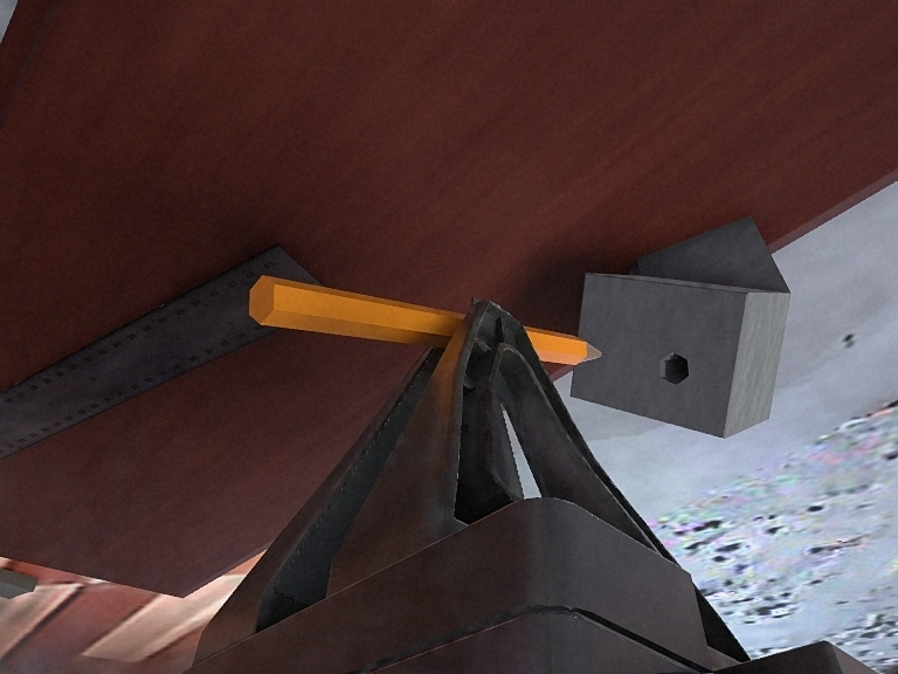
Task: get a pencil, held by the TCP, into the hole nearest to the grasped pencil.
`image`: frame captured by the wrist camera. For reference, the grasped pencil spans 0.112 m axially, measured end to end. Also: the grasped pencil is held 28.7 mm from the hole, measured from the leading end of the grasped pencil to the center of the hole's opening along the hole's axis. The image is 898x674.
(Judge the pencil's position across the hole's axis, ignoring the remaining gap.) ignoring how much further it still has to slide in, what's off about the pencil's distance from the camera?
it's too far
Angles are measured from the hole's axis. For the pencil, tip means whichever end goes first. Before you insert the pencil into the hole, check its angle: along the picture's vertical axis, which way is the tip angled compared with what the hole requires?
Down
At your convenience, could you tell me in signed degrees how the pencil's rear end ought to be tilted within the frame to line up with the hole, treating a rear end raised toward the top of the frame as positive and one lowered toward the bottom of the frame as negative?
-8°
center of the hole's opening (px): x=673, y=368
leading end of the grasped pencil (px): x=605, y=355
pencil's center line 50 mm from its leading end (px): x=500, y=338
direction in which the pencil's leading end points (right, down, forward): [0.66, 0.10, 0.75]
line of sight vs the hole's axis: 24°
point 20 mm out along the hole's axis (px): x=644, y=374
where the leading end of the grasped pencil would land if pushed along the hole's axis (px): x=650, y=349
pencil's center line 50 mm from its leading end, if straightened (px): x=496, y=370
